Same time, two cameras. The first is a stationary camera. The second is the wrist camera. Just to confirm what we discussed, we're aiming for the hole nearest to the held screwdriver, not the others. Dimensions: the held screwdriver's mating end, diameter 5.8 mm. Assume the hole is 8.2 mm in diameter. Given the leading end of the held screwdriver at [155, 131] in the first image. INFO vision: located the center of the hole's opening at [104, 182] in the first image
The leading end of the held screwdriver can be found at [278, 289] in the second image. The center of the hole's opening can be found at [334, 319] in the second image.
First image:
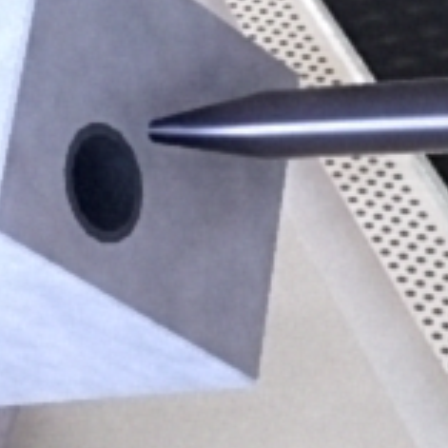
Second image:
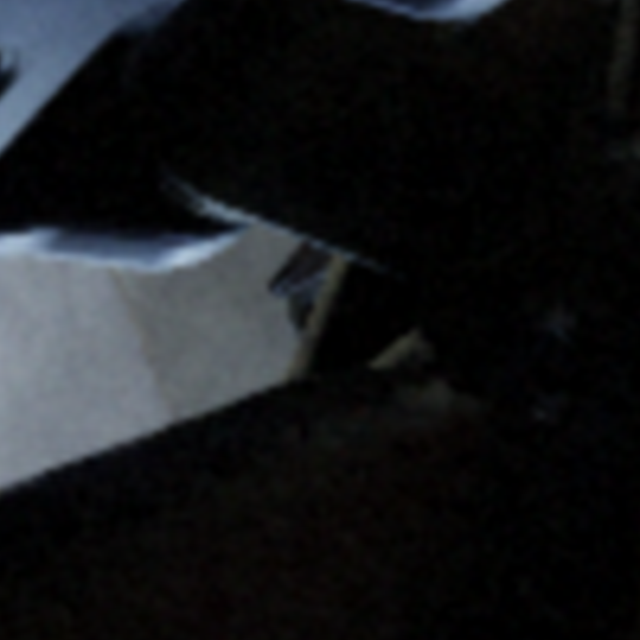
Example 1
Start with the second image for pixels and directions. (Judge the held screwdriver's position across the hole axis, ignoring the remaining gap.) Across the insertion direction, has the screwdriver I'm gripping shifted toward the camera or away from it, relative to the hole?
It has shifted toward the camera.
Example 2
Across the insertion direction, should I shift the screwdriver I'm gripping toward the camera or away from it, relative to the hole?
I should shift it away from the camera.
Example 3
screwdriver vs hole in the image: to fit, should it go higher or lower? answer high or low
low
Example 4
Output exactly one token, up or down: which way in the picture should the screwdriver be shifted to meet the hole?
down
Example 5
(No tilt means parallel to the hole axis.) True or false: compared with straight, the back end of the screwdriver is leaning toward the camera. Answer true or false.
false
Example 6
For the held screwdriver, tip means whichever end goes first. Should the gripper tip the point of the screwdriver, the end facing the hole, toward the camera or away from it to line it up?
Away from it
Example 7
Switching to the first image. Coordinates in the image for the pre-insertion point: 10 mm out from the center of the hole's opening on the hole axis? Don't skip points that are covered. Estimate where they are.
[199, 168]
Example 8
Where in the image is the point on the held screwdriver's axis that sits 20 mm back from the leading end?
[352, 120]
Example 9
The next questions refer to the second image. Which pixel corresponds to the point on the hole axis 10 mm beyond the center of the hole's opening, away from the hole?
[395, 270]
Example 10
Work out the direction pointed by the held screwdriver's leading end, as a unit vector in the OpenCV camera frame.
[-0.61, 0.61, 0.51]
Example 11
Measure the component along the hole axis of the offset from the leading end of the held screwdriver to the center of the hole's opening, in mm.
1 mm
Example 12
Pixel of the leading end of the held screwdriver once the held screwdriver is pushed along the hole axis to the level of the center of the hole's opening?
[269, 296]
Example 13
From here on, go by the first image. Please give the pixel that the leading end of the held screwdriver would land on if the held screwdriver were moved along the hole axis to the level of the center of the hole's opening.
[142, 133]
